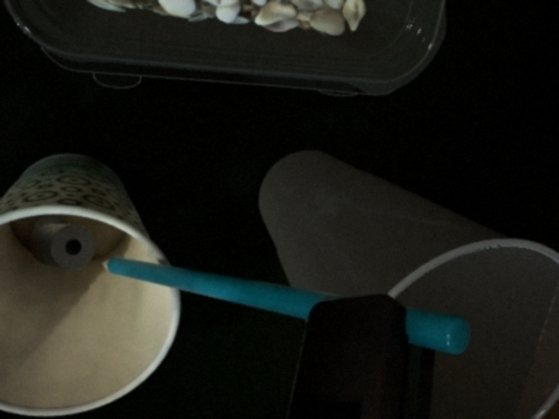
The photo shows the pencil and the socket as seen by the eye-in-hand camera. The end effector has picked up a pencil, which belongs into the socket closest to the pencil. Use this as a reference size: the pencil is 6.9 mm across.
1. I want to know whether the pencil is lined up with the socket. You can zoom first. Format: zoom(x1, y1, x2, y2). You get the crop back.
zoom(40, 200, 150, 310)
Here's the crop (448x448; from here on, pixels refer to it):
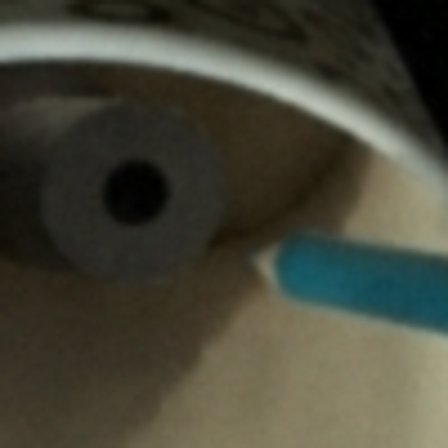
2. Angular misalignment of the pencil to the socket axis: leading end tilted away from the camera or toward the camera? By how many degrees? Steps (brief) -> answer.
Leading end at x=254, y=256
30 mm back along its center line: x=373, y=280
If it were straight, that would be at x=377, y=275
The difference has a component of 3.3 px toward the camera
At about 10.02 px/mm, that's 3.3 / 10.02 = 0.3 mm
Its back end leans asin(0.3 / 30) = 1° that way, so its leading end points away from the camera
Answer: away, 1°
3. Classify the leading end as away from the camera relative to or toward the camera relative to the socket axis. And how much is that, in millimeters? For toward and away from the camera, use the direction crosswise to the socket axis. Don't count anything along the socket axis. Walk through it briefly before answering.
Leading end at x=254, y=256, socket at x=135, y=193
Gap along the axis ≈ 32.8 mm
Pushed straight in, it lands at x=144, y=238
Its miss has a component of 17.3 px away from the camera
Scale that way ≈ 8.73 px/mm
Offset = 17.3 / 8.73 = 2.0 mm
Answer: away, 2.0 mm
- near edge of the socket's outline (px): x=102, y=188
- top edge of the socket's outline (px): x=141, y=160
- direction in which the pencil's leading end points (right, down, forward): [-0.62, 0.00, 0.79]
